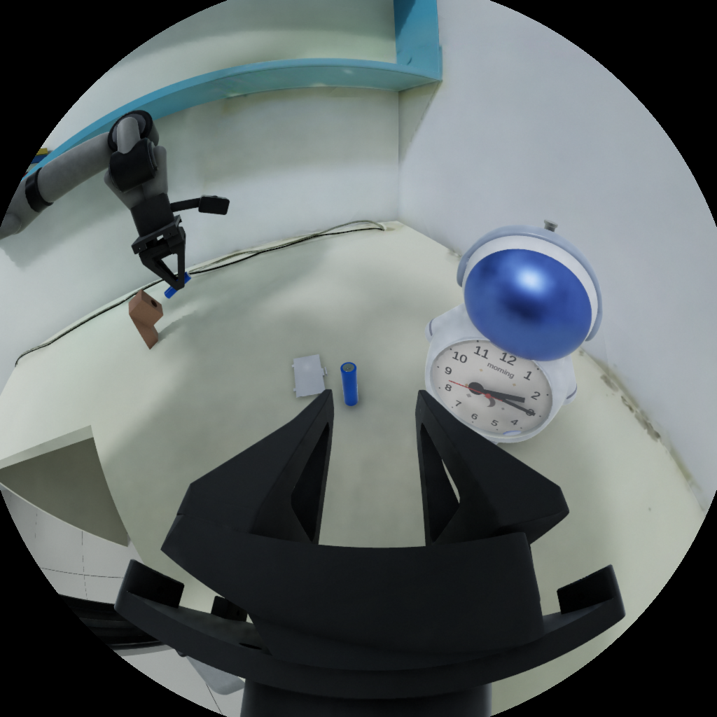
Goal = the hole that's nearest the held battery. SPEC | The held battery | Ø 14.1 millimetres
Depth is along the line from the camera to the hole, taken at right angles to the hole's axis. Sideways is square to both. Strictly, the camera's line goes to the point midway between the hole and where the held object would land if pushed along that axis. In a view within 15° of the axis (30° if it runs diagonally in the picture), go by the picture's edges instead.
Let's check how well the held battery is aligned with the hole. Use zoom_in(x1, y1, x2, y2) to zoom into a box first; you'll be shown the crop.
zoom_in(120, 240, 220, 340)
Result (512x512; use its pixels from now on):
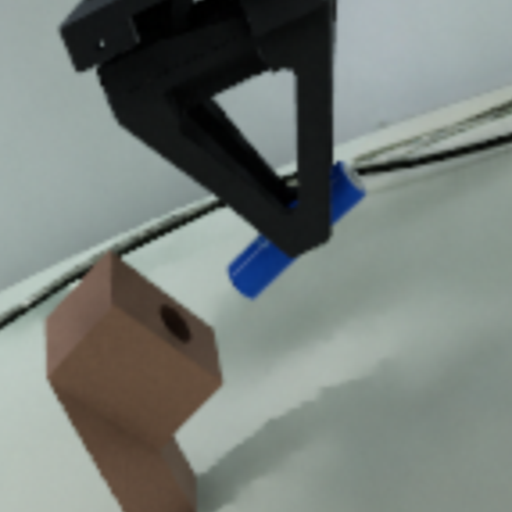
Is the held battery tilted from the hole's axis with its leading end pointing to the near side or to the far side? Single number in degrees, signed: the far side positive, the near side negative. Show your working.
If it were straight, the held battery would be seen about 70° from end-on
It's seen about 71° from end-on
Its rear end leans 71 - 70 = 1° to the far side, so its leading end points to the near side
Final answer: -1
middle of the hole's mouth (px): [175, 323]
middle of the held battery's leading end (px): [239, 284]
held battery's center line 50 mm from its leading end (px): [355, 175]
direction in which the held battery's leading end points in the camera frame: [-0.79, 0.60, -0.09]
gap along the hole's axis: 25.6 mm
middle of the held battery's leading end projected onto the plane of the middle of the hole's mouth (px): [185, 338]
